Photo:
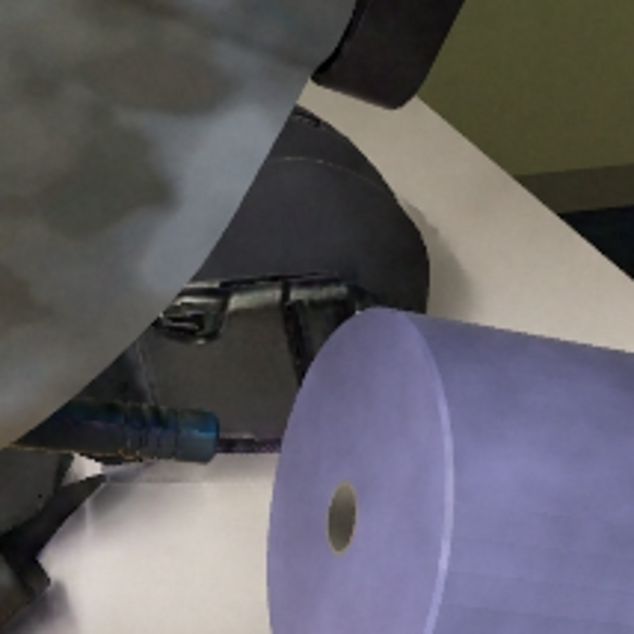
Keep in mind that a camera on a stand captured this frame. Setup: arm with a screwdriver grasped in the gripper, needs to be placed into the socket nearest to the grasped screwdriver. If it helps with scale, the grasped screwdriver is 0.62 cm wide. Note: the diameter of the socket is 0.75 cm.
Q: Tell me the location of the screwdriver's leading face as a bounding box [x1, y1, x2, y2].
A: [205, 411, 220, 464]
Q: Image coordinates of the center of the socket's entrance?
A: [341, 518]
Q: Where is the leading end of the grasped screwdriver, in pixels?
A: [212, 437]
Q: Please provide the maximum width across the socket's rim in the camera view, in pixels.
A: 66
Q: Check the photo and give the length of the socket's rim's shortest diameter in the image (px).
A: 26
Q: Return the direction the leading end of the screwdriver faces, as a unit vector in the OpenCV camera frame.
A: [0.96, 0.12, 0.25]
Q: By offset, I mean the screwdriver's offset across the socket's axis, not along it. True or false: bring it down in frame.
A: True
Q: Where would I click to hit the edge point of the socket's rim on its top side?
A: [345, 485]
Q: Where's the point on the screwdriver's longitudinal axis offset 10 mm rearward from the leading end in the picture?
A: [127, 429]
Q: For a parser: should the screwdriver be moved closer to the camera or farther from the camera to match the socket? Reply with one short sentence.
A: It should be moved closer to the camera.
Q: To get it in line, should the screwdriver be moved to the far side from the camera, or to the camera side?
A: To the camera side, 3.6 mm.
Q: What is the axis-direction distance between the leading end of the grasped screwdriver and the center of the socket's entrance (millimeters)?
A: 15.4
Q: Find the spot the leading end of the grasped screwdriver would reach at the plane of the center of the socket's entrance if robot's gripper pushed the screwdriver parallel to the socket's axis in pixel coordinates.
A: [336, 455]
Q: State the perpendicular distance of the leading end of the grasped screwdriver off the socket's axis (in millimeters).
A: 7.9
